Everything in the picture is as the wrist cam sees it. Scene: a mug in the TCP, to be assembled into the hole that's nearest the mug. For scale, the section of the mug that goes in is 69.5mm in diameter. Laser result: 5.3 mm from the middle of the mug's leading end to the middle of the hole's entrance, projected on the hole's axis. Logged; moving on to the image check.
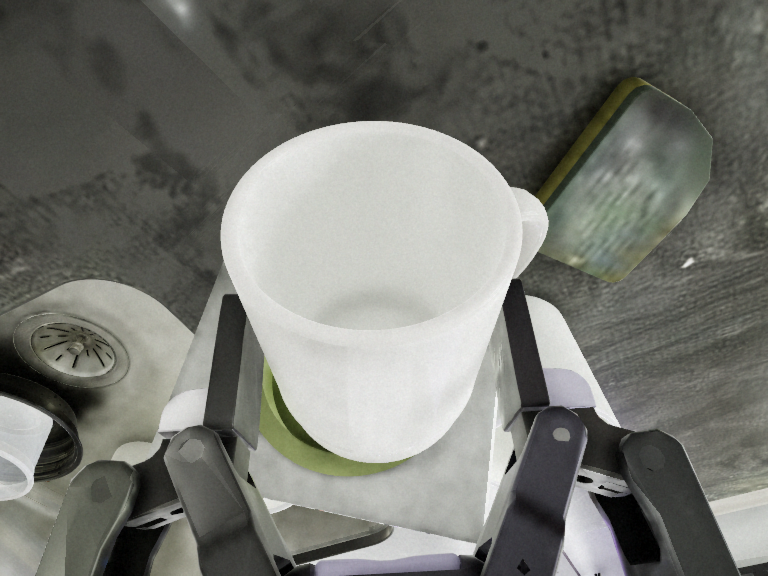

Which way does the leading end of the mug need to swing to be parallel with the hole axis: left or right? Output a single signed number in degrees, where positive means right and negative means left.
+2

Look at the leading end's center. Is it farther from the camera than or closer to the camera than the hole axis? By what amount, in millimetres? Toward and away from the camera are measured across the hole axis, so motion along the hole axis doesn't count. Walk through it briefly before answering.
Leading end at (377, 373), hole at (352, 359)
Gap along the axis ≈ 5.3 mm
Pushed straight in, it lands at (377, 377)
Its miss has a component of 22.6 px closer to the camera
Scale that way ≈ 2.49 px/mm
Offset = 22.6 / 2.49 = 9.1 mm
=> 9.1 mm closer

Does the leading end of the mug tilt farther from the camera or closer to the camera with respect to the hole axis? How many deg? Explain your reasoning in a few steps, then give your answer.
If it were straight, the mug would be seen about 17° from end-on
It's seen about 25° from end-on
Its rear end leans 25 - 17 = 8° farther from the camera, so its leading end points closer to the camera
=> 8 degrees closer
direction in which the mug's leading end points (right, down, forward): [0.00, 0.58, 0.82]
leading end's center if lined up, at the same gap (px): (350, 355)
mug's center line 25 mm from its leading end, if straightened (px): (374, 352)
